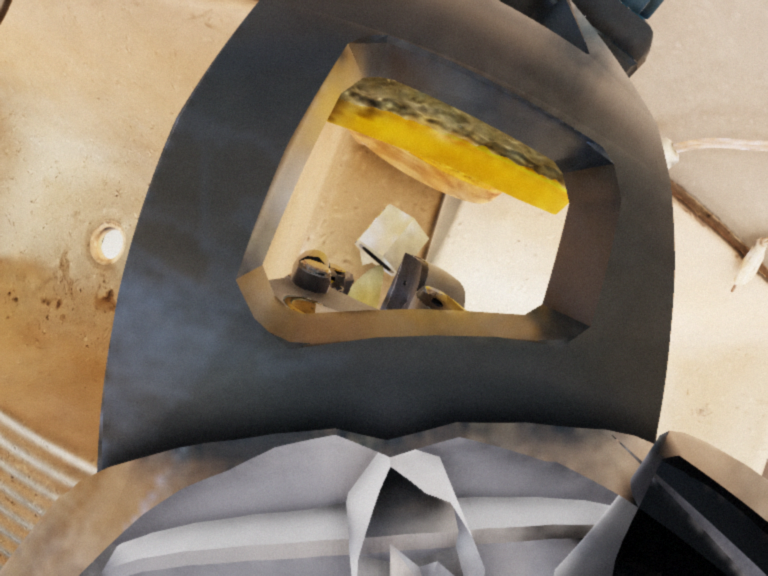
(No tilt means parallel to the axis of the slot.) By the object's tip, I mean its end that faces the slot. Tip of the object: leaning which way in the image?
Left
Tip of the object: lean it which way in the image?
Right
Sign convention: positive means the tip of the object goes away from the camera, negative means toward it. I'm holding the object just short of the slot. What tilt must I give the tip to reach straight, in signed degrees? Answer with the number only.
-10
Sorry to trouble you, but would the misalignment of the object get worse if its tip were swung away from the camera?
Yes
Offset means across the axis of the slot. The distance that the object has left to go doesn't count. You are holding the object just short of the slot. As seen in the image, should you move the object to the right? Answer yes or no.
No
